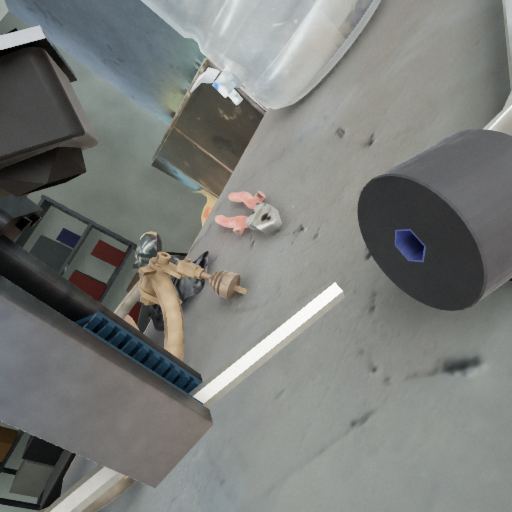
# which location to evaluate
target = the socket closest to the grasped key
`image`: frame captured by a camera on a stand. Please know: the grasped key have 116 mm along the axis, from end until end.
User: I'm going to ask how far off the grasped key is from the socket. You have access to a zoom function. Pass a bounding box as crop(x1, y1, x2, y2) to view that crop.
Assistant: crop(230, 150, 470, 390)
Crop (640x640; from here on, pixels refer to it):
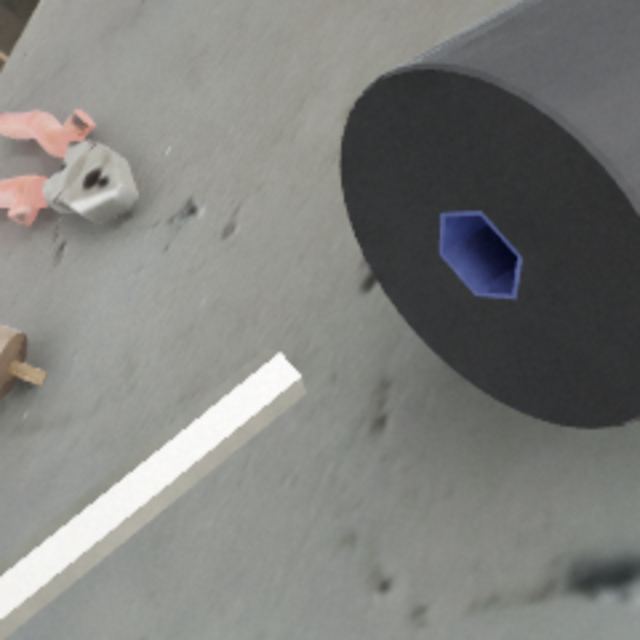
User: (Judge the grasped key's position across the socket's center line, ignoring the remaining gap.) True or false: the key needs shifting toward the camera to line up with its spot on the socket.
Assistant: True
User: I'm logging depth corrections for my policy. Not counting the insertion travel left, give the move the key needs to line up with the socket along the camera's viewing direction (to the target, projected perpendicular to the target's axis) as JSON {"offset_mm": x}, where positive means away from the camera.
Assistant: {"offset_mm": -5}
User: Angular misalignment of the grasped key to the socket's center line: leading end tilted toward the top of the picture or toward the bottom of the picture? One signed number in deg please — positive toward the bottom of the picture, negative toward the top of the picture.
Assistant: -7
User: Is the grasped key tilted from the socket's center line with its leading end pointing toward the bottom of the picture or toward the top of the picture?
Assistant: Up
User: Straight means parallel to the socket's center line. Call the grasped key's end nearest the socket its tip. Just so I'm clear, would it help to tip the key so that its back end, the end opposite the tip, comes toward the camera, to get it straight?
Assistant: Yes
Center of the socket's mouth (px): (477, 255)
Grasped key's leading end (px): (286, 369)
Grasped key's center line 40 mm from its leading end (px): (27, 583)
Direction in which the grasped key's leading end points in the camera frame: [0.78, -0.61, 0.12]
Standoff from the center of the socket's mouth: 27 mm
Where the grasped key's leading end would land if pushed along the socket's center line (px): (452, 264)
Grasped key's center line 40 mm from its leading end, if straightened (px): (3, 550)
